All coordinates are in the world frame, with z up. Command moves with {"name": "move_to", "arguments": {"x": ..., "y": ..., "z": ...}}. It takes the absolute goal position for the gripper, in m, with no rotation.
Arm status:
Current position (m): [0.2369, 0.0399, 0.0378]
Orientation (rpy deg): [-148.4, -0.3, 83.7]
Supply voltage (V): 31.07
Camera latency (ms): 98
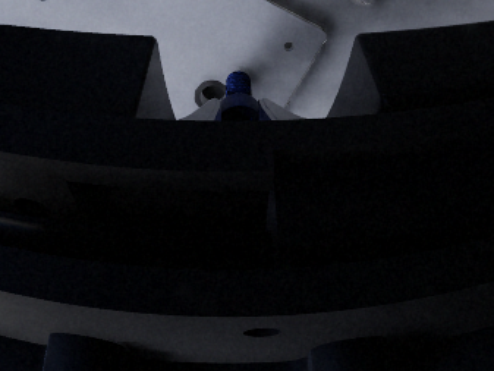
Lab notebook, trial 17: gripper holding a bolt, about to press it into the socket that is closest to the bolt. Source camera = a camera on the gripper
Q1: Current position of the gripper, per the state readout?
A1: [0.2369, 0.0399, 0.0378]
